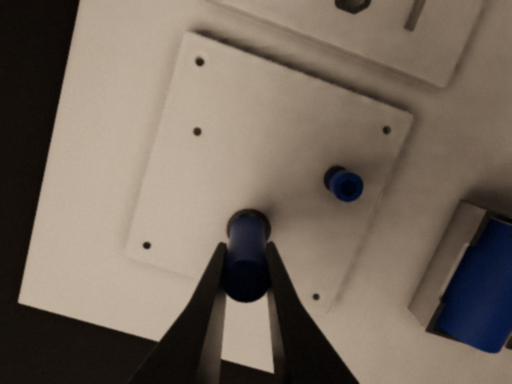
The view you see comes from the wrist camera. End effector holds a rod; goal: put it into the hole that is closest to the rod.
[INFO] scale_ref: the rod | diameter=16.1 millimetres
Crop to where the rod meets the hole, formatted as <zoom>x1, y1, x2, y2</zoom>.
<zoom>190, 190, 300, 300</zoom>
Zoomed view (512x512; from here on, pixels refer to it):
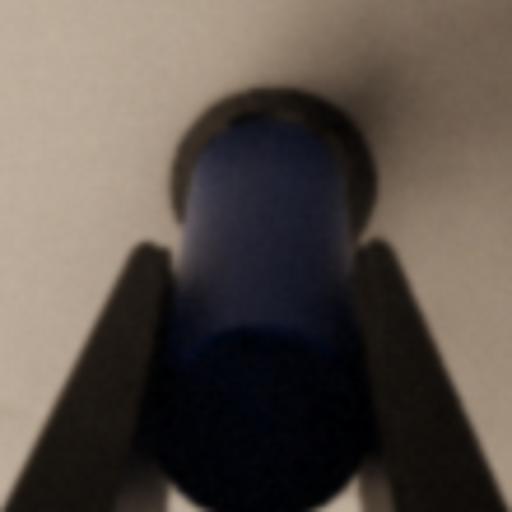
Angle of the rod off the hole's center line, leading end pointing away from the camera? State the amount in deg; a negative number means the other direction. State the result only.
-1
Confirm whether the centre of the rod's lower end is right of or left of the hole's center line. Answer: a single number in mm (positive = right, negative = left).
-0.6
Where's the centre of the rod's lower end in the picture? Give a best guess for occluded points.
(267,190)
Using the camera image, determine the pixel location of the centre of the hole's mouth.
(273,186)
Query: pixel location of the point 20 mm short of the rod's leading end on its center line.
(265,266)
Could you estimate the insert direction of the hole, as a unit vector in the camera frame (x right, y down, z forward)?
[-0.02, -0.22, 0.98]
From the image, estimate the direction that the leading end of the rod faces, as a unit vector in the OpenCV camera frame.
[-0.01, -0.23, 0.97]
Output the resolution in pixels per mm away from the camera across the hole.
9.0
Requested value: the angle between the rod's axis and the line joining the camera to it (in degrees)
20
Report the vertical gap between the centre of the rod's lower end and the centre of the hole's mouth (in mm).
1.3
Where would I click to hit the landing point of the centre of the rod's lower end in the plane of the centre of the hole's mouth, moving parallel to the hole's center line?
(267,186)
